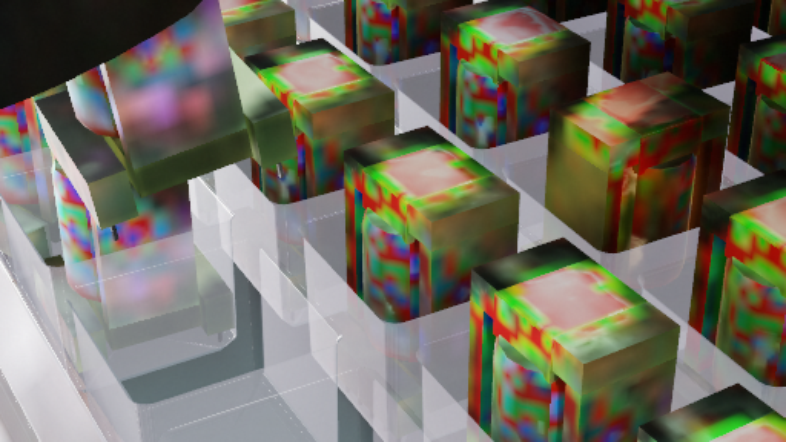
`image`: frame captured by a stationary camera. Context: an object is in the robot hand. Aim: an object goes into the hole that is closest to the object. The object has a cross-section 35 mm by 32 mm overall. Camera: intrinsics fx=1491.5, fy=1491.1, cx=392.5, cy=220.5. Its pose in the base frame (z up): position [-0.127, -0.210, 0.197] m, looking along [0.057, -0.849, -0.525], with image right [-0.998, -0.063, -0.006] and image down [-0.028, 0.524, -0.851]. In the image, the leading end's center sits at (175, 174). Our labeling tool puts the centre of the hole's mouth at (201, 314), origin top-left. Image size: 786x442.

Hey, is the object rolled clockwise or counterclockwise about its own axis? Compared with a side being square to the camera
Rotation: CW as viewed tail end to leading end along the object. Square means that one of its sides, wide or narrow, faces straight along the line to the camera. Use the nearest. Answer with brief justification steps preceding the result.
Across its leading end, its midline runs from (91, 205) to (256, 143)
Square to the camera, that would run from (88, 195) to (262, 152)
So it's rolled about 12° counterclockwise
=> counterclockwise
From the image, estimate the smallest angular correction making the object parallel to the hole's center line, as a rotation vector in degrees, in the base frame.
[4, -7, 0]
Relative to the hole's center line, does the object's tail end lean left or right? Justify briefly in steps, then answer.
Leading end at (175, 174)
20 mm back along its center line: (150, 74)
If it were straight, that would be at (165, 70)
The difference has a component of 16.1 px left
At about 6.06 px/mm, that's 16.1 / 6.06 = 2.7 mm
Its tail end leans asin(2.7 / 20) = 8° that way, so its leading end points right
=> left
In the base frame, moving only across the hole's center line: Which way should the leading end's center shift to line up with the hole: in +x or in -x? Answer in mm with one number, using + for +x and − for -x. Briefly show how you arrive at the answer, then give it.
Move right ≈ 2.2 mm, along [-0.97, -0.23, 0.00]
Move away from the camera ≈ 0.2 mm, along [0.23, -0.97, 0.00]
x: 2.2 × -0.97 + 0.2 × 0.23 = -2.1 mm
=> -2.1
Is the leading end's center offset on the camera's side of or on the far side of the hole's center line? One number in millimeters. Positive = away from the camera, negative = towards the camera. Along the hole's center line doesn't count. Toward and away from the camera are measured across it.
-0.2
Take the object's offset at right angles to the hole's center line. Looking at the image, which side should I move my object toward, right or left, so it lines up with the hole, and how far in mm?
Right, 2.2 mm
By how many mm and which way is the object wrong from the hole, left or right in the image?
2.2 mm left
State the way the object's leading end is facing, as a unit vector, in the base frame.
[-0.12, -0.07, -0.99]
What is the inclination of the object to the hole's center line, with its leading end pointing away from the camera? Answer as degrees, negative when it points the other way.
2
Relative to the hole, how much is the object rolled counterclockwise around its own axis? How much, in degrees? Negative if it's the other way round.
-2
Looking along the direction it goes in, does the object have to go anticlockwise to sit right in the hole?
Yes
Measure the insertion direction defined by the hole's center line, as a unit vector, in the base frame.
[0.00, 0.00, -1.00]
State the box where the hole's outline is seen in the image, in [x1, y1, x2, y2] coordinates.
[61, 235, 348, 408]
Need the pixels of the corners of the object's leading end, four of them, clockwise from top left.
(70, 171), (230, 113), (285, 176), (114, 241)
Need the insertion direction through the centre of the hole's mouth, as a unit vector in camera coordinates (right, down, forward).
[0.01, 0.85, 0.52]
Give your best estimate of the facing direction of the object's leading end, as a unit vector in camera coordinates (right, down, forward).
[0.13, 0.81, 0.57]
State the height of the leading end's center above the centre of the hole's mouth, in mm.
30.3 mm
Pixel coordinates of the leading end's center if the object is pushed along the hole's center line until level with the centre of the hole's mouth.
(189, 316)
